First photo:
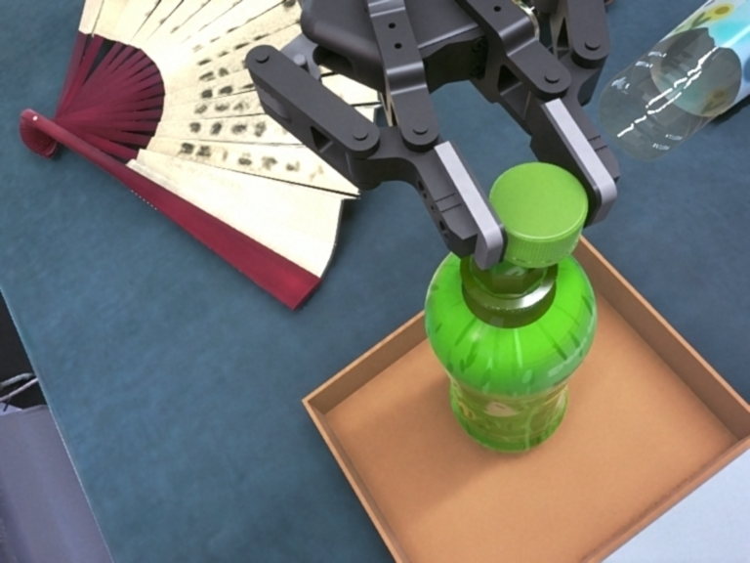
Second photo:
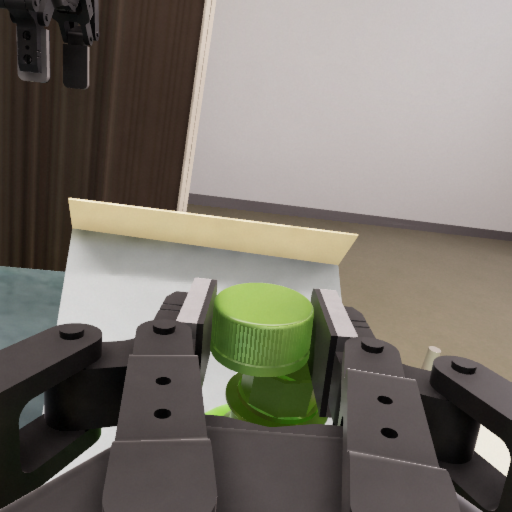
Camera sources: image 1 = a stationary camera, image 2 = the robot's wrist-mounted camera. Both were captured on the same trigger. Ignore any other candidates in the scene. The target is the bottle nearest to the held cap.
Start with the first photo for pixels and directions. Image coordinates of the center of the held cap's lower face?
[531, 227]
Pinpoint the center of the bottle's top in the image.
[508, 247]
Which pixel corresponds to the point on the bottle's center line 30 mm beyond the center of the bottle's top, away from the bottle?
[508, 198]
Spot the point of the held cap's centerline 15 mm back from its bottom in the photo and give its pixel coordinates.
[538, 201]
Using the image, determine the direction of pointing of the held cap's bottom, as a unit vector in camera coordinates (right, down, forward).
[0.10, 0.46, 0.88]
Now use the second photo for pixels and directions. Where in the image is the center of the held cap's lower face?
[259, 348]
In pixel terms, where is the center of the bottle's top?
[286, 360]
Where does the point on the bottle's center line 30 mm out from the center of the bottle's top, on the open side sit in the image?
[308, 272]
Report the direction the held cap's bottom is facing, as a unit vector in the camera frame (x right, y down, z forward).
[-0.08, 0.93, 0.35]
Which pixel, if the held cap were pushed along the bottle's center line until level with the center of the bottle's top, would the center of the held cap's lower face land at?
[257, 357]
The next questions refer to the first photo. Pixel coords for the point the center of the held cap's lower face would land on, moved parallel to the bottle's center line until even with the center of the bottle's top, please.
[531, 232]
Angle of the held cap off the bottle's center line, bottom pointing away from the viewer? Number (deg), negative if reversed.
-3
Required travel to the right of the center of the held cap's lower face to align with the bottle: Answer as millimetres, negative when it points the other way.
-7.3
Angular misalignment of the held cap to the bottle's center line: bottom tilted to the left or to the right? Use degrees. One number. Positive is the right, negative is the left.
-5
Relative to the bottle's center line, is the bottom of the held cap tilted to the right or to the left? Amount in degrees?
left, 5°
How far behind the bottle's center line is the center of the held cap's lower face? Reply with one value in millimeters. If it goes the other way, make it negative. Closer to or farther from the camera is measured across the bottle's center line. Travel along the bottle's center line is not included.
5.7
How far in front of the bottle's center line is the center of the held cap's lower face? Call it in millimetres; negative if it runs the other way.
-5.7
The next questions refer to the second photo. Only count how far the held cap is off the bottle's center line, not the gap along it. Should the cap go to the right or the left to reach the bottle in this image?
The right
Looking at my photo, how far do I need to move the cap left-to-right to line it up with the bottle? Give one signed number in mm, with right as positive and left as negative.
+8.9 mm
